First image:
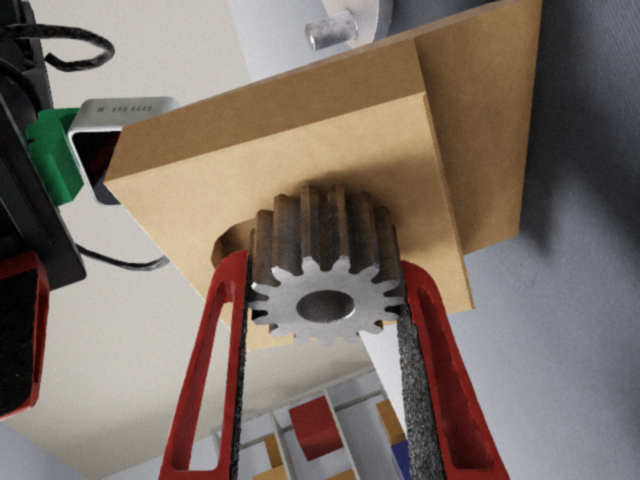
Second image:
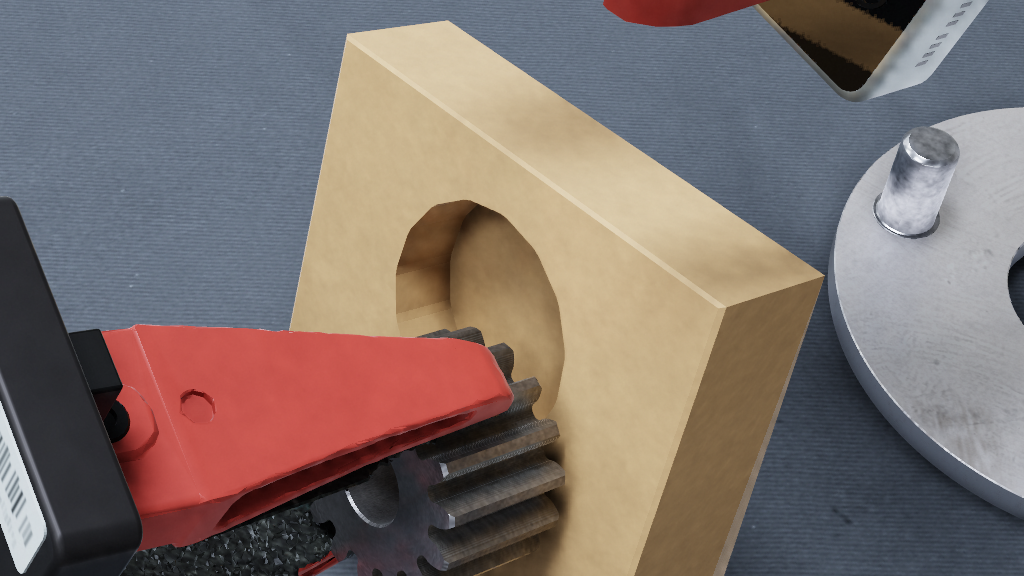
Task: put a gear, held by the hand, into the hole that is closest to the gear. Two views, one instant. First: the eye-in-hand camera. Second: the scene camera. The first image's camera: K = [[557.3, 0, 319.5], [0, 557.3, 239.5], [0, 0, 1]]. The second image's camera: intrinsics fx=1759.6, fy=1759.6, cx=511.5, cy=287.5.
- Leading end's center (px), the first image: [322, 234]
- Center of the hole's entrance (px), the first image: [281, 262]
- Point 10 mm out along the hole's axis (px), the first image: [280, 288]
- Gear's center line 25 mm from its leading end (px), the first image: [326, 305]
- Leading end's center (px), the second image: [484, 441]
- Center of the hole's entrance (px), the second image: [475, 323]
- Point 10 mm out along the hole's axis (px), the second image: [432, 336]
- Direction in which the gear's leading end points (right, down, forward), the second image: [0.74, -0.20, 0.64]
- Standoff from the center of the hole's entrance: 2 mm
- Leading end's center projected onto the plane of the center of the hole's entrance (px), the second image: [494, 438]
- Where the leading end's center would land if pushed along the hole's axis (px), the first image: [322, 228]
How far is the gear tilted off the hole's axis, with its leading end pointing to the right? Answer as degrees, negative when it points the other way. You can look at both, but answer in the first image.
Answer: -1
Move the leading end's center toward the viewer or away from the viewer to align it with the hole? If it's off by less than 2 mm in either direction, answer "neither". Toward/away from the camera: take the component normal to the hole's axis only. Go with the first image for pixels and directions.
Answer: Away
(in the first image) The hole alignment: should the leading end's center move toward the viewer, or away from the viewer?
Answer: Away
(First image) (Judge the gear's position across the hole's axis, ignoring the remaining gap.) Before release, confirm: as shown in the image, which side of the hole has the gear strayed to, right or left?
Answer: Right
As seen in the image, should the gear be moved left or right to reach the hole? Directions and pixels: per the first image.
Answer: Left
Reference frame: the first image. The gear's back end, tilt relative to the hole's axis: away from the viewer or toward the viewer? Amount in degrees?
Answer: 0°
